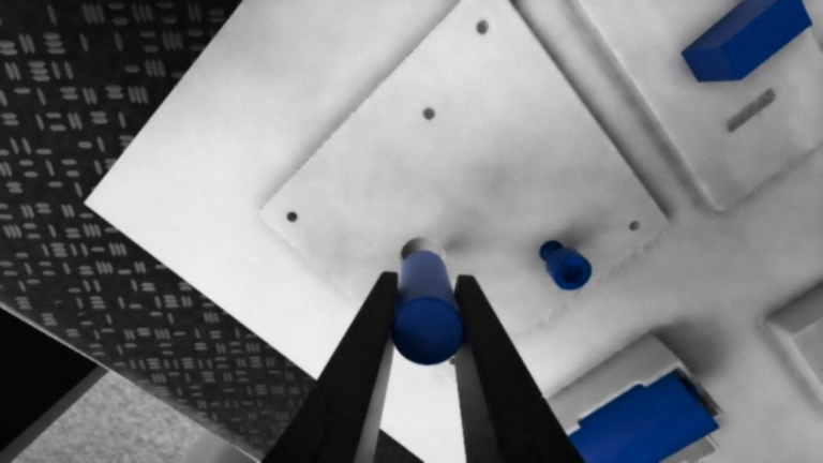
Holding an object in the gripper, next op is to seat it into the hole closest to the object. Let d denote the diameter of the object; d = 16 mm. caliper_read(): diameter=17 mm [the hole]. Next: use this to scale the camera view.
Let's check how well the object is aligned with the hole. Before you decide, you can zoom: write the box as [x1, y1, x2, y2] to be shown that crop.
[320, 180, 590, 450]
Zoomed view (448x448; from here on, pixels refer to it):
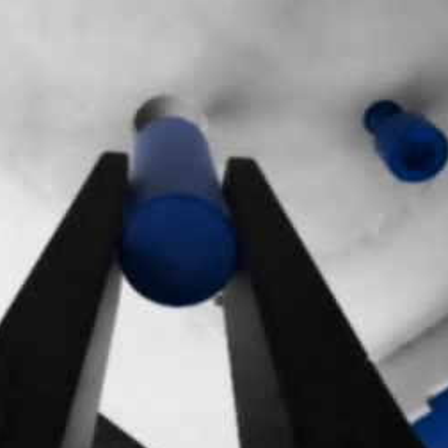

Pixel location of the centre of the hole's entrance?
(169, 128)

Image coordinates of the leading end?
(170, 152)

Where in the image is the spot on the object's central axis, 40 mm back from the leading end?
(176, 226)

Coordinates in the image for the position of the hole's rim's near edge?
(166, 94)

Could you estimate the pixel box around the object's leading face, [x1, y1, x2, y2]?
[133, 116, 208, 189]

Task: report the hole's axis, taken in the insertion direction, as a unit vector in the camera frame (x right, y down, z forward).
[-0.01, -0.35, 0.94]

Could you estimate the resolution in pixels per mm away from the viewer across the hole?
3.9

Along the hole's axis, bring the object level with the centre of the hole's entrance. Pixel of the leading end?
(168, 127)

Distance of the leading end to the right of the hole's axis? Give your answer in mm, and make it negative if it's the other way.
-0.2

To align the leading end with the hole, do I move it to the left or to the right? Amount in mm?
right, 0.2 mm

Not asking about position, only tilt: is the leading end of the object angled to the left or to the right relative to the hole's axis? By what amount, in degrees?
0°

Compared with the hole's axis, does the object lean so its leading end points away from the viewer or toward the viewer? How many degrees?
away, 12°

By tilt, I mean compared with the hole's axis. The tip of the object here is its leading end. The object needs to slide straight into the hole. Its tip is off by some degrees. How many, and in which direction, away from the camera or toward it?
12 degrees, away from the camera.

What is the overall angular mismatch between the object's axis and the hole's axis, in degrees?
12°
